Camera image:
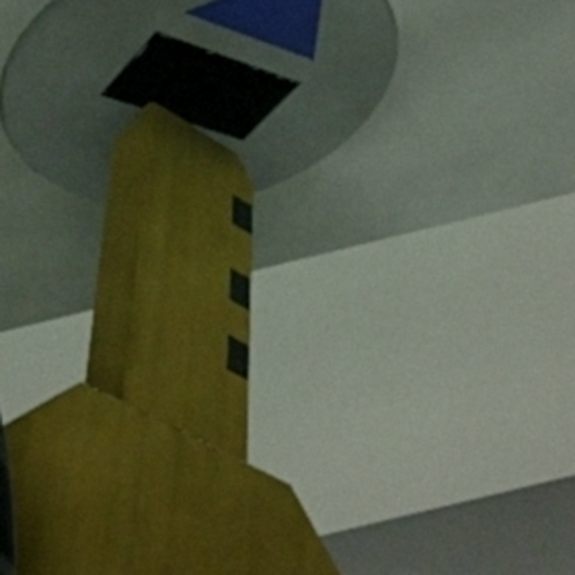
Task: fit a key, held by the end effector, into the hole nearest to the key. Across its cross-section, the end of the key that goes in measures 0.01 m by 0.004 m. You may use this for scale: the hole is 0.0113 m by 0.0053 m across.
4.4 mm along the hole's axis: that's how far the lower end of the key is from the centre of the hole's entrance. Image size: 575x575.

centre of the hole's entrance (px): [201, 88]
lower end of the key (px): [186, 132]
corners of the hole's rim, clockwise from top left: [158, 39], [289, 85], [241, 133], [111, 91]
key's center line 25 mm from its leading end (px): [163, 463]
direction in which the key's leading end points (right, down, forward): [0.08, -0.71, 0.70]
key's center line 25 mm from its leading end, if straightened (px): [263, 464]
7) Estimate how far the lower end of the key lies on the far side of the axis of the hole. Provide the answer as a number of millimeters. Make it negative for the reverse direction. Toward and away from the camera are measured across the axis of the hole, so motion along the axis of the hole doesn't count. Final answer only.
-0.9
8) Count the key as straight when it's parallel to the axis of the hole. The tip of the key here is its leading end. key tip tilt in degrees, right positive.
13
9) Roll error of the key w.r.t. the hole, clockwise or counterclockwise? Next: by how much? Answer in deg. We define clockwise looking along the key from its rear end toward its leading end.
clockwise, 6°
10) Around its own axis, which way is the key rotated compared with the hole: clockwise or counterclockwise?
clockwise
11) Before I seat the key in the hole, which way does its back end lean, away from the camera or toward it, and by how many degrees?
Toward the camera, by 4 degrees.
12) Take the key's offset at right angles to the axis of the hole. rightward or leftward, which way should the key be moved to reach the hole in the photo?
rightward
